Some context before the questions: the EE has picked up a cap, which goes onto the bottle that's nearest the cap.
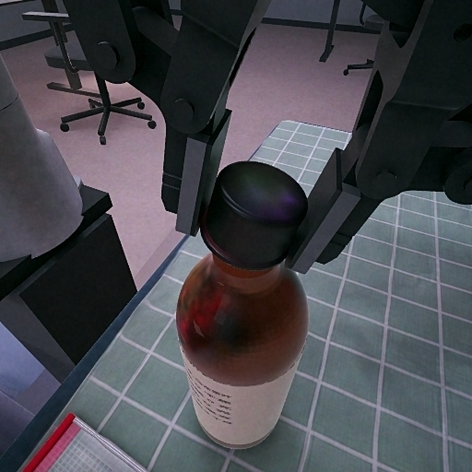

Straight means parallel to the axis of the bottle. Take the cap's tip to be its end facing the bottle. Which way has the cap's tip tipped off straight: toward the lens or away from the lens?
Away from the lens, by 3°.

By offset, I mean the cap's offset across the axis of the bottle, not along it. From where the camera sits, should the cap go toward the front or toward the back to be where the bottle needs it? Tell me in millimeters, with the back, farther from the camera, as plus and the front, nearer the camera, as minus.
+2.3 mm

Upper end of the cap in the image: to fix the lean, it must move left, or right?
left

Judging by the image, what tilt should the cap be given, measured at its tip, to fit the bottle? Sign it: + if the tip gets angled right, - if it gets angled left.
14°

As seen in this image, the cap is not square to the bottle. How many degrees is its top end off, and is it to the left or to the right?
14 degrees, to the right
